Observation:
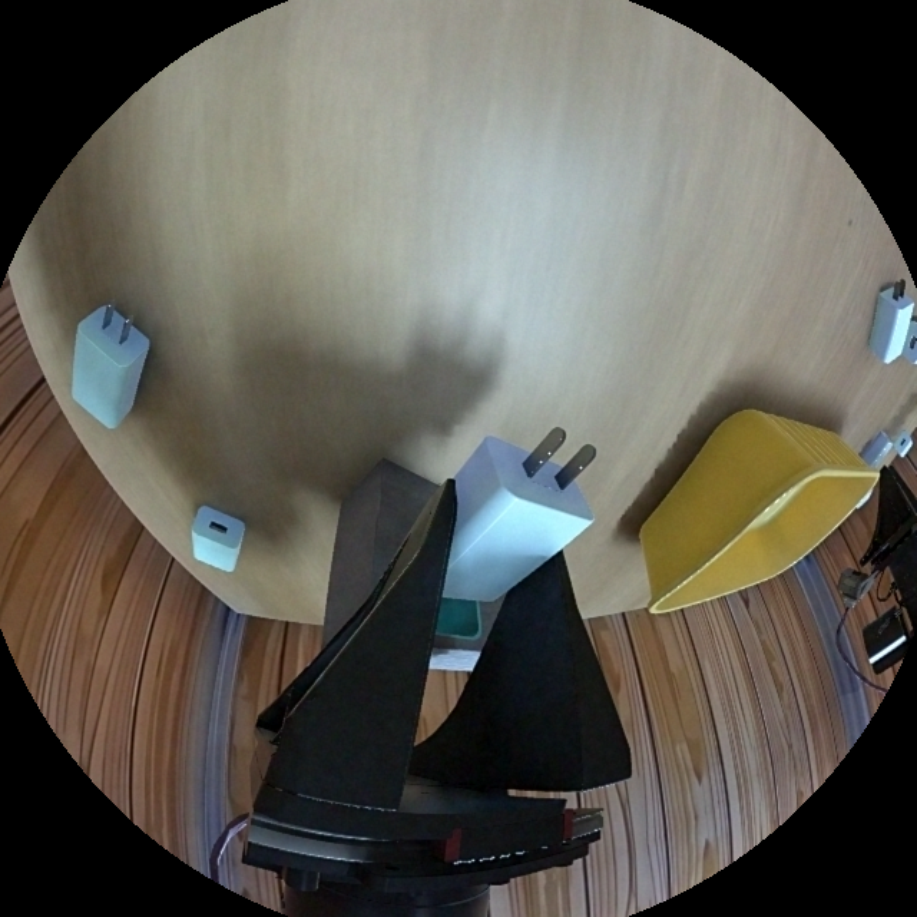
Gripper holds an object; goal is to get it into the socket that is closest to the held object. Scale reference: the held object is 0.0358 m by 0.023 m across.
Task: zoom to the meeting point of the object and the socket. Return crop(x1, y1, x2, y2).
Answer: crop(140, 310, 690, 860)
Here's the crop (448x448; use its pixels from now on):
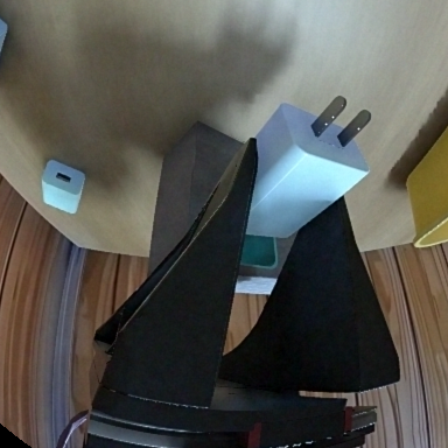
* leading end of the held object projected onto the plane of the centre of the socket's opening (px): (219, 229)
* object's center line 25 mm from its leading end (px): (288, 178)

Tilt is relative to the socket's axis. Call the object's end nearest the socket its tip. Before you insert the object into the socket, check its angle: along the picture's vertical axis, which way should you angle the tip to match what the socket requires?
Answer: Up

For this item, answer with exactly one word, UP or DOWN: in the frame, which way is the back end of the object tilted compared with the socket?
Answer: UP
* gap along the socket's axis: 25.4 mm
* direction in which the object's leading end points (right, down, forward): [-0.53, 0.69, 0.50]

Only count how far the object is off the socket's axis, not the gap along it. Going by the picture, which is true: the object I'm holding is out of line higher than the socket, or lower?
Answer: higher

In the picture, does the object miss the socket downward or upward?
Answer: It misses upward in the picture.

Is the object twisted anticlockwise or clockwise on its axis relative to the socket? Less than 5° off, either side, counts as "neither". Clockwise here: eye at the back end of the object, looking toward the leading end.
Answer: neither
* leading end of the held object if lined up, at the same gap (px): (279, 220)

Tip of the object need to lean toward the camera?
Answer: Yes

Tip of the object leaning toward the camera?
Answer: No
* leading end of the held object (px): (253, 211)
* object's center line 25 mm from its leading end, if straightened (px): (297, 187)

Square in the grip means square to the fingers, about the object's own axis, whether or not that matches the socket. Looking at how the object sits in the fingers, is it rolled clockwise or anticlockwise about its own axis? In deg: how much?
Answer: 14° anticlockwise
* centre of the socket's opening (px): (244, 237)

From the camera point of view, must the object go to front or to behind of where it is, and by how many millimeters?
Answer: To behind, 12.9 mm

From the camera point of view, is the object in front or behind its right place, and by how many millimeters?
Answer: In front, 12.9 mm
